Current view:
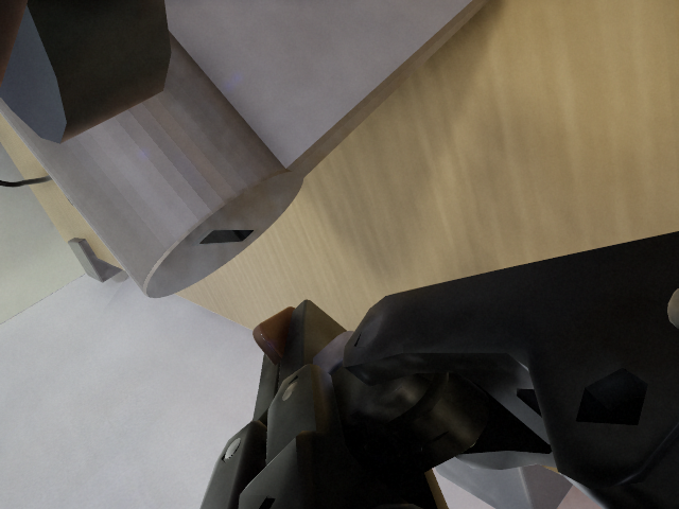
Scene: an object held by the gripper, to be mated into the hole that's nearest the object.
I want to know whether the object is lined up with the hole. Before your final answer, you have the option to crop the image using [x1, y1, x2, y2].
[120, 210, 330, 420]
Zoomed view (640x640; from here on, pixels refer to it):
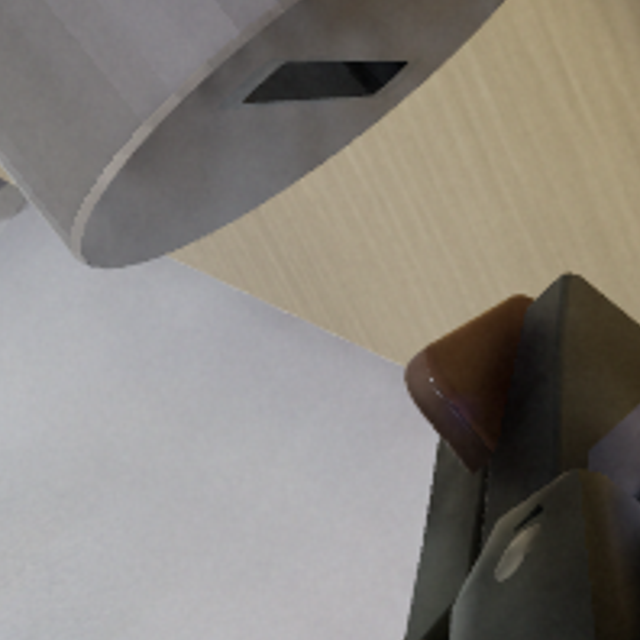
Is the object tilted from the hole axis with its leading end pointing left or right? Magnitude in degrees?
left, 1 degree
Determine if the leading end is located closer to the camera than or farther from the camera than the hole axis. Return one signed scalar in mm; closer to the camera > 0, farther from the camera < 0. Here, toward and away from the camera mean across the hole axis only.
-1
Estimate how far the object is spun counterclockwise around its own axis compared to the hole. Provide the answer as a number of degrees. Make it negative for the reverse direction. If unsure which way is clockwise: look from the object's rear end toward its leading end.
7
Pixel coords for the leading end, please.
(463, 326)
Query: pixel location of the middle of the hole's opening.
(333, 80)
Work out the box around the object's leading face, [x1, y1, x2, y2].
[392, 287, 524, 371]
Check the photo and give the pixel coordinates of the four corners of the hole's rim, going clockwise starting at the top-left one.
(238, 104), (283, 61), (411, 61), (373, 95)
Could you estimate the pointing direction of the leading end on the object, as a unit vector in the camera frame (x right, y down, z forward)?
[-0.65, -0.75, 0.09]
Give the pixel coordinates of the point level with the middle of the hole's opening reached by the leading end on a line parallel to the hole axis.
(291, 115)
